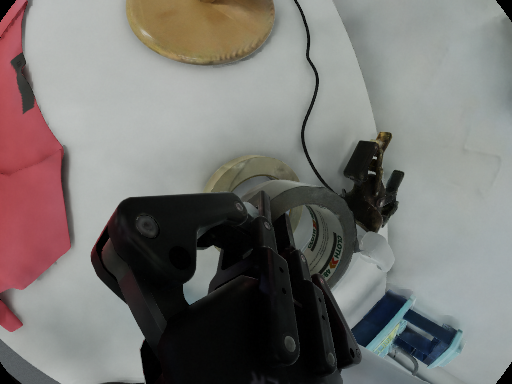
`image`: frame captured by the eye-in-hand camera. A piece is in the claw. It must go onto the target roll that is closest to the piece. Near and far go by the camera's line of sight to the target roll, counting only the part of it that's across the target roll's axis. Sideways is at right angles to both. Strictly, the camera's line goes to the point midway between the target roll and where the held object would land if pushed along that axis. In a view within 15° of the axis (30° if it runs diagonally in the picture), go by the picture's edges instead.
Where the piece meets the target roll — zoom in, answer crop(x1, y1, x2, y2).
crop(150, 110, 350, 310)
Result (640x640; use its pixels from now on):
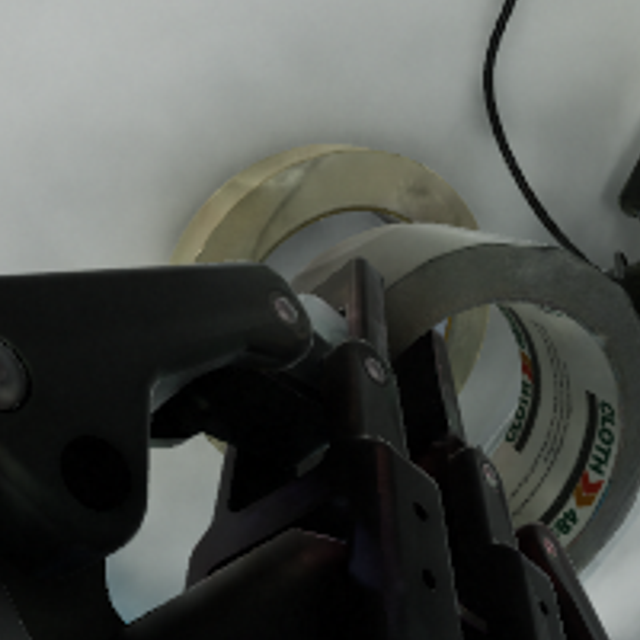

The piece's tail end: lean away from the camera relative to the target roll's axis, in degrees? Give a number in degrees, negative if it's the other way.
-11

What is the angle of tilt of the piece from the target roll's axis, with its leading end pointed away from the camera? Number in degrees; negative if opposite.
+11

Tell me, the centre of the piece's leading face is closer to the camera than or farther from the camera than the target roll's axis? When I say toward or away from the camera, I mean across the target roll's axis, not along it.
farther

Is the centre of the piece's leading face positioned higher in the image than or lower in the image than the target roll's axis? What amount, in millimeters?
7 mm lower

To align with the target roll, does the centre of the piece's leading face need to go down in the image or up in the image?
up

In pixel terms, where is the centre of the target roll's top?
(350, 328)

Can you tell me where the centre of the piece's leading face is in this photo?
(408, 398)

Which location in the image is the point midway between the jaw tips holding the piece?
(365, 323)

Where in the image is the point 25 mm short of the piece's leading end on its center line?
(446, 428)

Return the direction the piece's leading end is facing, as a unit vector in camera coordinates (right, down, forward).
[-0.30, -0.14, 0.94]

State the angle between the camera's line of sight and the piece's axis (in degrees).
30

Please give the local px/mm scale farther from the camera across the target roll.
2.5

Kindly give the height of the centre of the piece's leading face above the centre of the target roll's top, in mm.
34

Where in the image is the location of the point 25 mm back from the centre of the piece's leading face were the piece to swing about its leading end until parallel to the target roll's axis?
(458, 434)
